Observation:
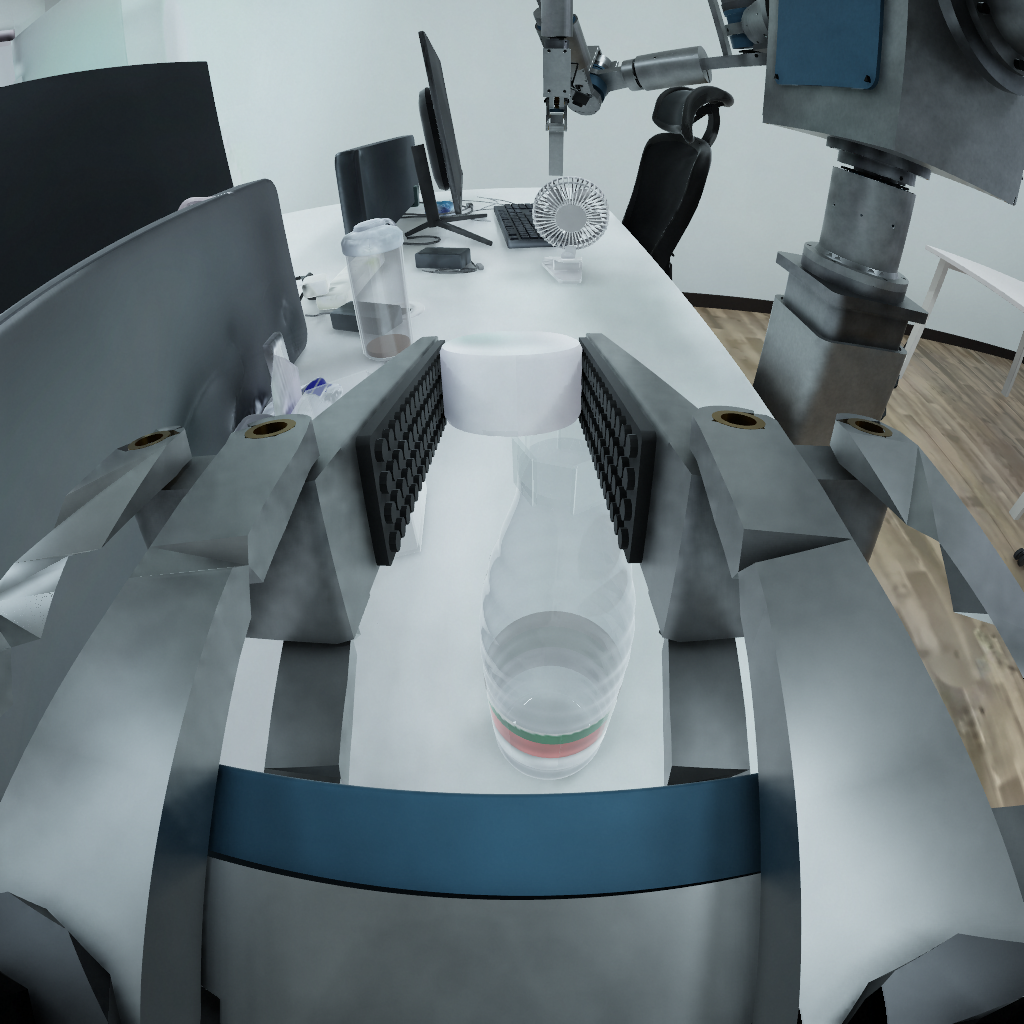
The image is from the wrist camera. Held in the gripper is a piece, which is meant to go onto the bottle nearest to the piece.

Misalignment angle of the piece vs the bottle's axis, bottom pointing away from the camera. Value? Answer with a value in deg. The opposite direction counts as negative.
-16

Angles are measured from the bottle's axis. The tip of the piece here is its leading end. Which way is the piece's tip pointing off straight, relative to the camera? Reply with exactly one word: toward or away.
toward

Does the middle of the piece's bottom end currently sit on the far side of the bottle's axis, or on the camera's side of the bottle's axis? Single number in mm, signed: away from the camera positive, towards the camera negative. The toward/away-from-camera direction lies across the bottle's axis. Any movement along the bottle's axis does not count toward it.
-1

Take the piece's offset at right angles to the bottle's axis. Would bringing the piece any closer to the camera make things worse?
Yes
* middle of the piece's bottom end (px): [512, 416]
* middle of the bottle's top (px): [566, 433]
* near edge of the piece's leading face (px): [508, 439]
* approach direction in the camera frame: [0.03, 0.71, 0.70]
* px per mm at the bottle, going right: 3.9
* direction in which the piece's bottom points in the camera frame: [0.02, 0.88, 0.48]
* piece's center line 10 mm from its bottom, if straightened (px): [511, 381]
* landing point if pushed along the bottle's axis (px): [513, 435]
